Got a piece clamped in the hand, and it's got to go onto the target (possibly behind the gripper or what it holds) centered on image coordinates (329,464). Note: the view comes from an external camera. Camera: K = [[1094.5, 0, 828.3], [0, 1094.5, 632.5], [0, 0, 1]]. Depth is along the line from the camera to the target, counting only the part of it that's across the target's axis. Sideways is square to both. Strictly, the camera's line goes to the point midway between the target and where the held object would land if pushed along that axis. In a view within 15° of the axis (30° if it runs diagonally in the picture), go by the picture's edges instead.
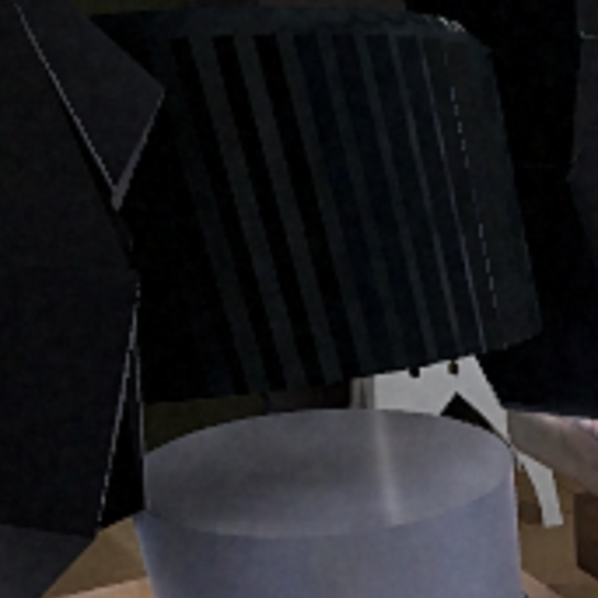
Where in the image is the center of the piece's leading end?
x=316, y=357

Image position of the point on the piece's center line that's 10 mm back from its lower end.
x=275, y=204

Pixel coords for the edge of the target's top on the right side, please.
x=511, y=449

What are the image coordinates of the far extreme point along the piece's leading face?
x=316, y=337

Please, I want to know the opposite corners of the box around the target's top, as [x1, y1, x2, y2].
[128, 408, 511, 537]

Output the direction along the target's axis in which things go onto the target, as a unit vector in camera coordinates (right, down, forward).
[-0.07, 0.87, 0.49]

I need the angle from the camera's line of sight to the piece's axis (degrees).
84

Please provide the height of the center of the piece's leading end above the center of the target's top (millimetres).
8.0

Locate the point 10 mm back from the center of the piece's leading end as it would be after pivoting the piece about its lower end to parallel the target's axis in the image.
x=292, y=206

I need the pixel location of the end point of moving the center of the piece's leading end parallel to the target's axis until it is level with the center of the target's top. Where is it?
x=333, y=464

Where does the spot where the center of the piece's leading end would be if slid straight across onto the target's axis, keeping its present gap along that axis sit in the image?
x=312, y=356

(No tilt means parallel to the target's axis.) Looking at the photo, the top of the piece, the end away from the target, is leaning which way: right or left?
left

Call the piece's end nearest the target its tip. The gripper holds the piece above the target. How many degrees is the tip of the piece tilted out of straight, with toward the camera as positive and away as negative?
+10°

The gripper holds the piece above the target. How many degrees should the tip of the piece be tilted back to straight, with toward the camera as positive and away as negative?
-10°

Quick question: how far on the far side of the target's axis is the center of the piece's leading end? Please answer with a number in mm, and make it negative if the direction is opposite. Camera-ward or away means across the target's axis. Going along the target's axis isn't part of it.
-0.2
